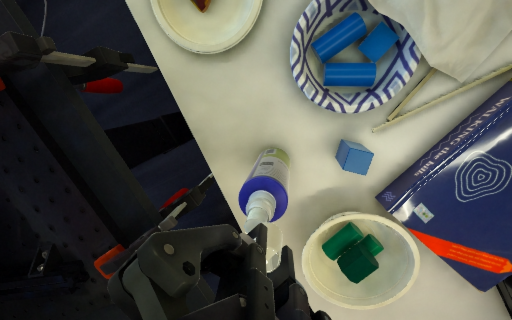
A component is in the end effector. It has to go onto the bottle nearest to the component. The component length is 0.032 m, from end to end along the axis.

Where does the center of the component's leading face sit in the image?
[267, 236]
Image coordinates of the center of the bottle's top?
[254, 228]
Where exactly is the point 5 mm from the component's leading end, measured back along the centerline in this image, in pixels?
[267, 239]
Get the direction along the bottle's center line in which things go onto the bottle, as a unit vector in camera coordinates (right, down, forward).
[0.15, -0.27, 0.95]
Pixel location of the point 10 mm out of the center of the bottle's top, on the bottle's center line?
[252, 235]
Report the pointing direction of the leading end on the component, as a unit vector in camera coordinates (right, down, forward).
[0.11, -0.22, 0.97]
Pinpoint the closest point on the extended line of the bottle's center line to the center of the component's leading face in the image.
[254, 229]
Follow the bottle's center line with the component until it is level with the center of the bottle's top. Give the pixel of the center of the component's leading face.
[267, 234]
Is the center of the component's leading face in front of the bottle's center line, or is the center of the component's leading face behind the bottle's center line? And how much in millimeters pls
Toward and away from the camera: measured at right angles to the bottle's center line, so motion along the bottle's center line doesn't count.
behind, 2.7 mm
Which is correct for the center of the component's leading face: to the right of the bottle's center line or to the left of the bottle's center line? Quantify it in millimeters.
right, 11.7 mm
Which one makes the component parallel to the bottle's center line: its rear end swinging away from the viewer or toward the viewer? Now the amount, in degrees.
away, 3.5°
